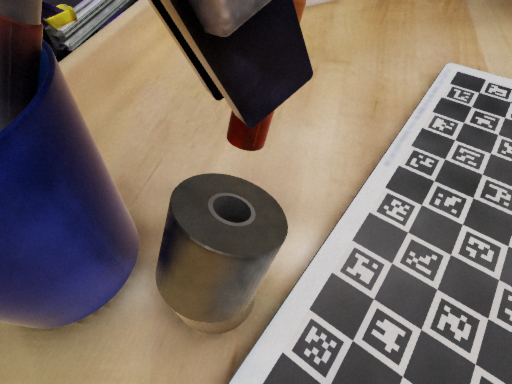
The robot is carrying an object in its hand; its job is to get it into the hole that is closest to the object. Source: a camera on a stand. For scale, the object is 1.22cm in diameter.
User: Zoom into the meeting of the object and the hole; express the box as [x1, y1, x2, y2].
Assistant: [160, 60, 320, 220]
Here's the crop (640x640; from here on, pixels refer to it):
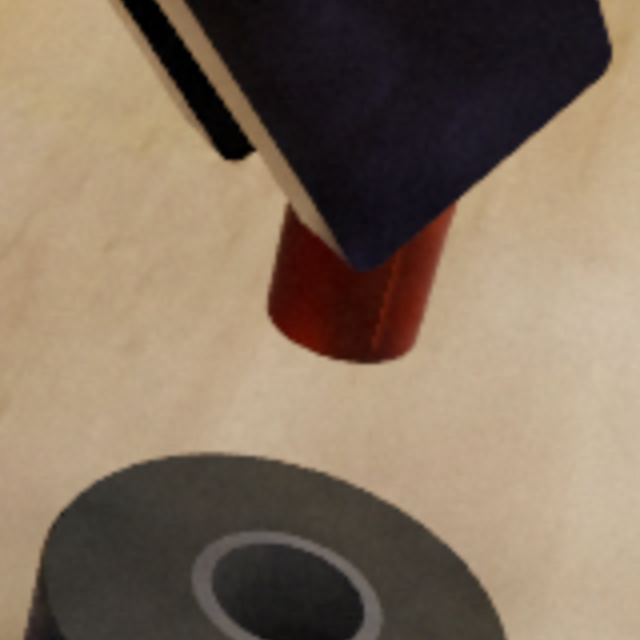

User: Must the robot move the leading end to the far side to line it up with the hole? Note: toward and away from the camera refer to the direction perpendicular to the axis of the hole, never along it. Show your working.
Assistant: Leading end at x=340, y=327, hole at x=289, y=594
Gap along the axis ≈ 24.7 mm
Pushed straight in, it lands at x=259, y=563
Its miss has a component of 19.8 px to the far side
Scale that way ≈ 6.87 px/mm
Offset = 19.8 / 6.87 = 2.9 mm
Final answer: no

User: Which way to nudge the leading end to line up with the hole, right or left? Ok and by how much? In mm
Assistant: 3.4 mm right
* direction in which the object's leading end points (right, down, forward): [-0.24, 0.78, 0.58]
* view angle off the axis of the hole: 52°
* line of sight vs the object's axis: 64°
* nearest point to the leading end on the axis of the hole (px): x=376, y=357
